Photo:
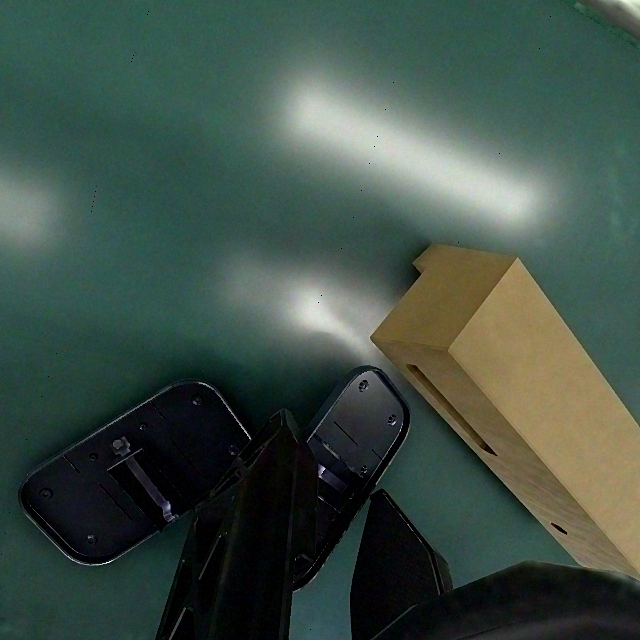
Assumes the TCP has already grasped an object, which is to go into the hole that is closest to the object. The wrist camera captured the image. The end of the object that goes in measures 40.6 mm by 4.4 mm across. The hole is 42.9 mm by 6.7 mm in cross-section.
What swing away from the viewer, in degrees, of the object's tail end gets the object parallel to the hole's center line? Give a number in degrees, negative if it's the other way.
0
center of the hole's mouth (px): [451, 411]
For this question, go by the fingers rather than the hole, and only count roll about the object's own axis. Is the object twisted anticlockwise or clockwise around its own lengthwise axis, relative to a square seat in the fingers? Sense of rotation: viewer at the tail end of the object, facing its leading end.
clockwise
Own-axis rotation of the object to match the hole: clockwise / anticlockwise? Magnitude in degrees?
anticlockwise, 20°
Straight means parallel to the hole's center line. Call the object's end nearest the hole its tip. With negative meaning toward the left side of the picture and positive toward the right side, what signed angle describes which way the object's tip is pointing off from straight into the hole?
-3°
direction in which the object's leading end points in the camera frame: [0.59, -0.76, 0.27]
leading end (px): [392, 386]
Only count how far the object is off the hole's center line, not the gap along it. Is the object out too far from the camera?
Yes
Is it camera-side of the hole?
No.
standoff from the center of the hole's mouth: 2.8 mm
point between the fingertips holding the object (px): [335, 458]
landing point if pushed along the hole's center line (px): [397, 379]
